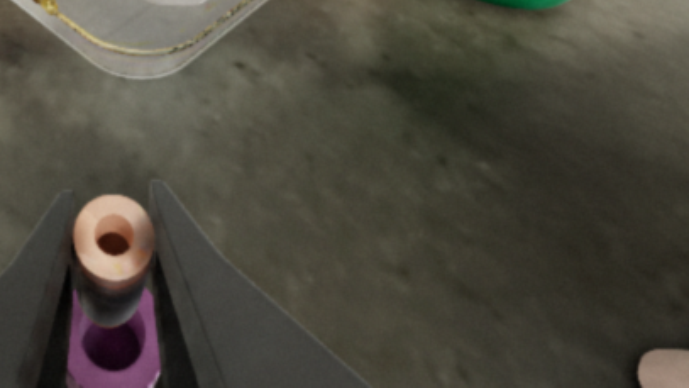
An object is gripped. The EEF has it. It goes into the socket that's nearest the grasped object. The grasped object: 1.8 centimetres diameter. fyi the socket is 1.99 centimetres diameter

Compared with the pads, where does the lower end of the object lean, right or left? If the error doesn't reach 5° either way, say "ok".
ok
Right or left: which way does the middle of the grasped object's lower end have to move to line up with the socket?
Right
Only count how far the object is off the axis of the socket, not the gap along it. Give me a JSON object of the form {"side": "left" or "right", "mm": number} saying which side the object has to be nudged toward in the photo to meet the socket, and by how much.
{"side": "right", "mm": 2.2}
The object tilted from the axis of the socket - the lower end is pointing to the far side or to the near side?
Far side
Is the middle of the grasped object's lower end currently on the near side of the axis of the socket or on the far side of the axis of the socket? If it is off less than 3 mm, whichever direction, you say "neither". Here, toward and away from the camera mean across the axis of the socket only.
Far side
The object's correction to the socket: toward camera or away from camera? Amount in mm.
Toward camera, 6.0 mm.
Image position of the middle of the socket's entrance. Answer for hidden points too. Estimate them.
[112, 330]
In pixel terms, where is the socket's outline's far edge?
[115, 294]
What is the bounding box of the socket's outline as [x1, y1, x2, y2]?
[79, 294, 145, 371]
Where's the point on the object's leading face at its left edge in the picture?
[80, 291]
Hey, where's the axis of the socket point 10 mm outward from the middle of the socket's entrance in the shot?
[113, 320]
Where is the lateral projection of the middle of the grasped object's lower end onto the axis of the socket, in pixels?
[113, 319]
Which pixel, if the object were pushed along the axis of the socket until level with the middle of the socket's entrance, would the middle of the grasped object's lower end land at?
[107, 307]
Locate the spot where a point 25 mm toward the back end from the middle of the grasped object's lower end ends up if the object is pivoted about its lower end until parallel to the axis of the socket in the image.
[109, 261]
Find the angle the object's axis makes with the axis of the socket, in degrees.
7
